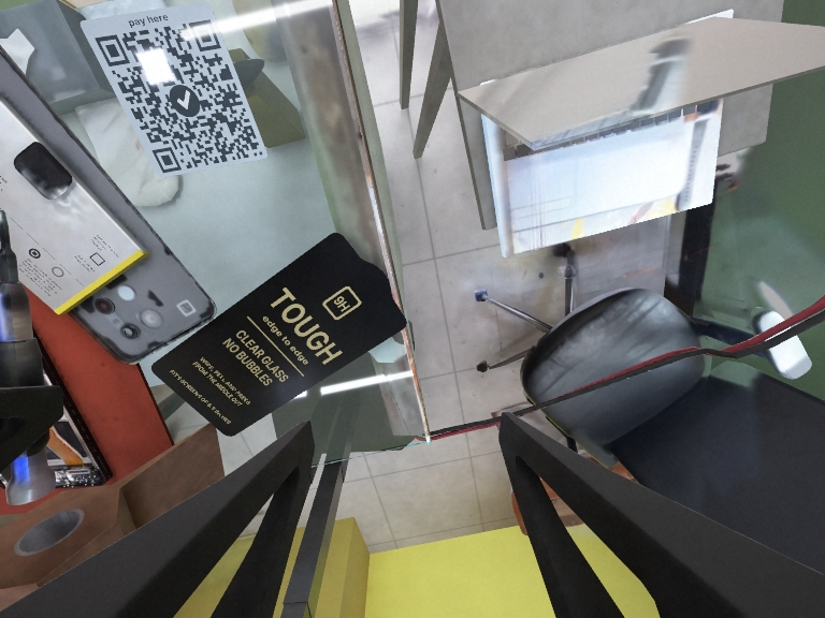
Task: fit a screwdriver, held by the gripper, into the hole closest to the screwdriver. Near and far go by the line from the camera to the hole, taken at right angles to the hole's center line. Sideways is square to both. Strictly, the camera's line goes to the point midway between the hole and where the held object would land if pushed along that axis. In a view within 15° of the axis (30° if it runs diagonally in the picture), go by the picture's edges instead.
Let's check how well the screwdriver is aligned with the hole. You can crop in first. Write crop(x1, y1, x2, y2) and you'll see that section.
crop(0, 400, 160, 560)
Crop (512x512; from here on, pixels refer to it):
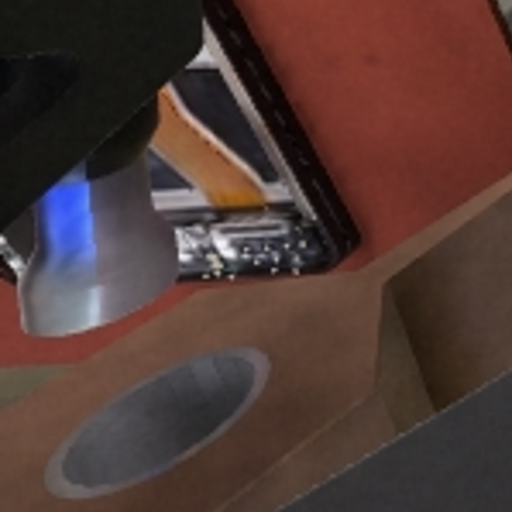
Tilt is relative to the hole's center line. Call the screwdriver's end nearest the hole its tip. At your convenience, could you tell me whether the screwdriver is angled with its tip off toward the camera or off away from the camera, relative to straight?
Toward
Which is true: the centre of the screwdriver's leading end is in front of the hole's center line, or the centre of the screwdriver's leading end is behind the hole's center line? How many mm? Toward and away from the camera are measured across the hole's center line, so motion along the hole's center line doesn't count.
behind, 2.3 mm
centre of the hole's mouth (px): [164, 417]
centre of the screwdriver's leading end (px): [105, 299]
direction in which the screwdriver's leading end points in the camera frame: [-0.10, 0.99, 0.14]
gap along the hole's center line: 21.1 mm
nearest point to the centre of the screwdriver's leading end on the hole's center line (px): [108, 309]
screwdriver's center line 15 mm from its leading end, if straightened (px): [61, 214]
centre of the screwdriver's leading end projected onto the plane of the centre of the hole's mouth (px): [160, 407]
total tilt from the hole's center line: 11°
